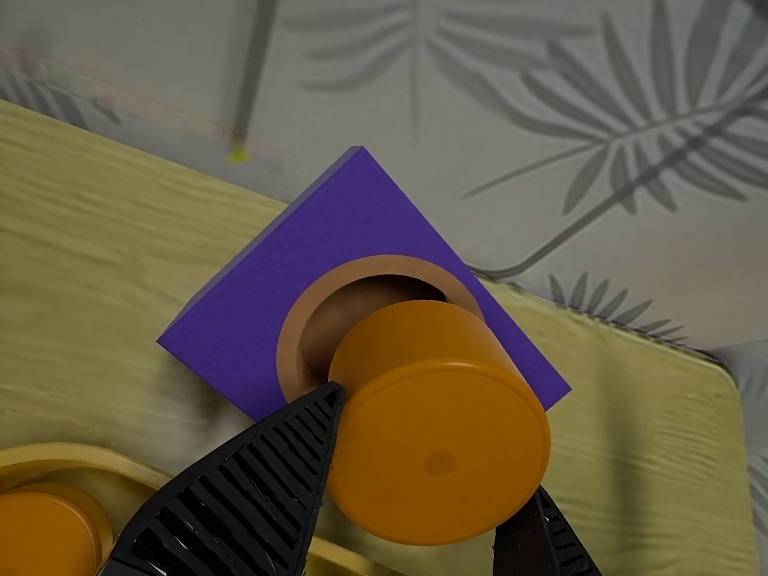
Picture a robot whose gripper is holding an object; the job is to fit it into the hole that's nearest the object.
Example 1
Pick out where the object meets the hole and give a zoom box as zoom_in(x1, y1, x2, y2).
zoom_in(240, 110, 640, 510)
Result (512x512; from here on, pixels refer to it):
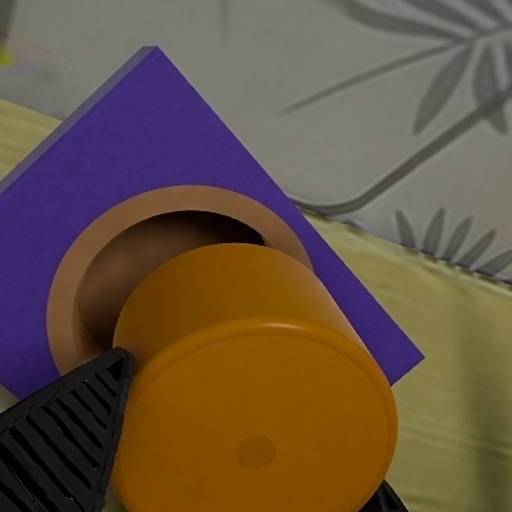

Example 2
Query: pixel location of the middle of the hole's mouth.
[186, 319]

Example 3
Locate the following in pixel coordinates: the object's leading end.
[226, 344]

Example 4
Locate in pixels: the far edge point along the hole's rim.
[222, 408]

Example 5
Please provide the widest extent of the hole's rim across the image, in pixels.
225

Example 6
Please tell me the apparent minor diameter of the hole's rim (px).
203

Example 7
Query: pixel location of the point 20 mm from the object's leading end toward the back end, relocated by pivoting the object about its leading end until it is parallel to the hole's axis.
[246, 390]

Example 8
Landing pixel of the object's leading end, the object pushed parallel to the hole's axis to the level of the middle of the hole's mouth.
[218, 327]

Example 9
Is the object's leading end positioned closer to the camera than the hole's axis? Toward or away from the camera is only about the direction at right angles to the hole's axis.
No

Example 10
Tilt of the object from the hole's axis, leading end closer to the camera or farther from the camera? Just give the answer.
Closer

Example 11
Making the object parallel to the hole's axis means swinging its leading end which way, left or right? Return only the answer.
Left

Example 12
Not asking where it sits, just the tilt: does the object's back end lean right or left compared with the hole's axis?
Left
